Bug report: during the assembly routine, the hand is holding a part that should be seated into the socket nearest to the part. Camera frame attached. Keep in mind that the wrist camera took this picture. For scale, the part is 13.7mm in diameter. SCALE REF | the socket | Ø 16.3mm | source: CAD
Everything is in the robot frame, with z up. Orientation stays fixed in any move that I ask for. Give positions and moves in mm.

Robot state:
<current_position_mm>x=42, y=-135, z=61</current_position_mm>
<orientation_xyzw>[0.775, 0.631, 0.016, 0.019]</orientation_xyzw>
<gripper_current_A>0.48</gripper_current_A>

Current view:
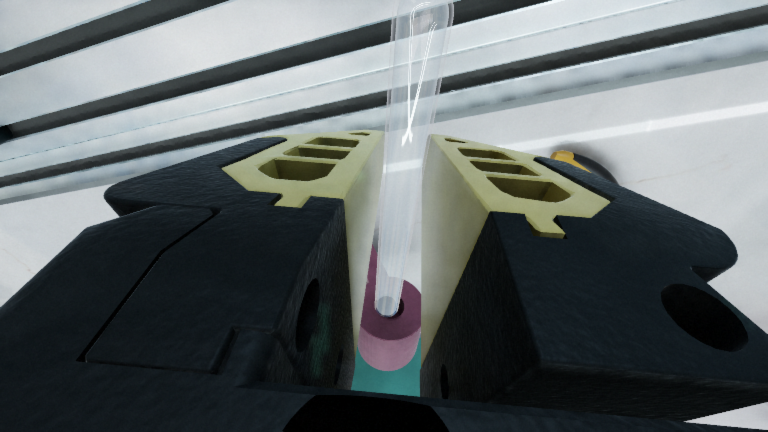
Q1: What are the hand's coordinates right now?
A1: x=42, y=-135, z=61
